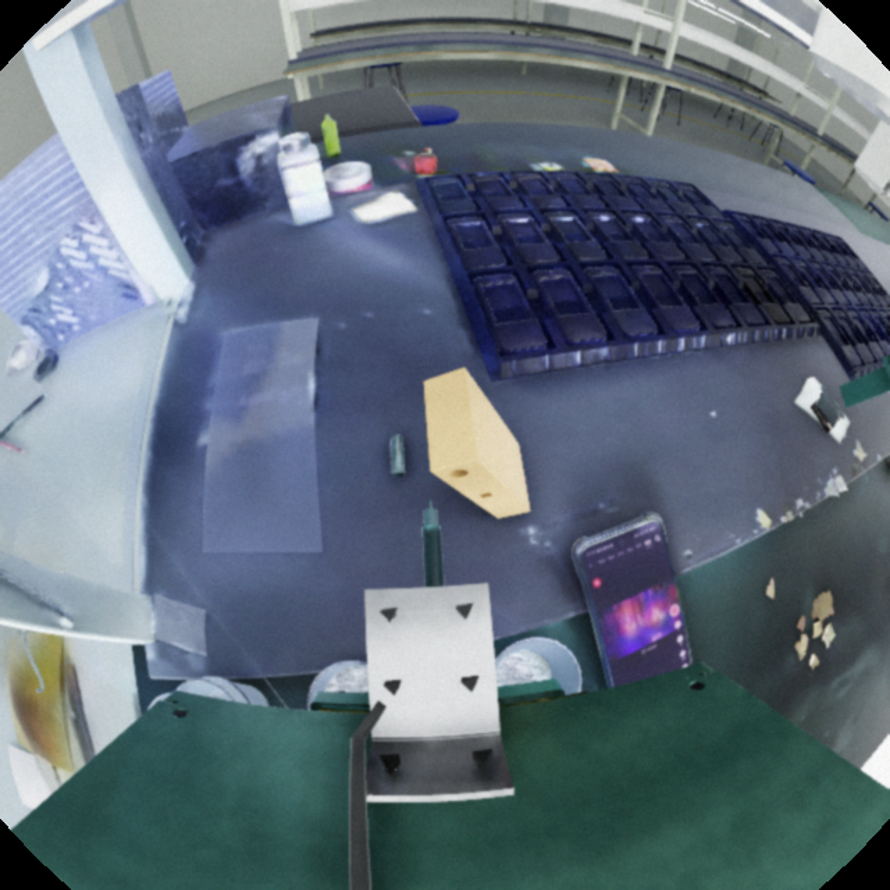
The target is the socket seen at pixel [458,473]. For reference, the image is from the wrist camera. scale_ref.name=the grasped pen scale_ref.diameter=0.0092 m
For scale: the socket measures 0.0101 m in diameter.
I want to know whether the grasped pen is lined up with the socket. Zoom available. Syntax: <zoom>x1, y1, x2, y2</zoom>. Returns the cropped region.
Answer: <zoom>340, 430, 490, 580</zoom>
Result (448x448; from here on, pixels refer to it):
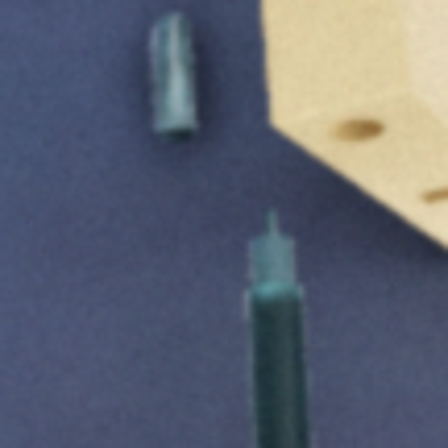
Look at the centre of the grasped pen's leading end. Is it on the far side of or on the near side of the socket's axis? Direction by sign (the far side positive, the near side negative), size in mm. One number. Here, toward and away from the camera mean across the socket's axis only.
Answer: -1.5
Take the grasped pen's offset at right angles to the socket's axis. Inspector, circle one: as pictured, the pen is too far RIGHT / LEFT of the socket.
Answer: Left
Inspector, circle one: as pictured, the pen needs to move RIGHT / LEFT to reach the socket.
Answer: Right
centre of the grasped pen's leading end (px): [269, 208]
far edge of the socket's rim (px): [355, 141]
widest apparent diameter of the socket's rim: 58 px
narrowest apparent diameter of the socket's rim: 22 px
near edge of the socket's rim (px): [355, 119]
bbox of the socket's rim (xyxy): [326, 119, 384, 141]
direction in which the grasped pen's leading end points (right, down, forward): [-0.07, -0.90, 0.42]
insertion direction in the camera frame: [-0.09, -0.89, 0.44]
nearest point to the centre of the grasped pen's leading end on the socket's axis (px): [363, 202]
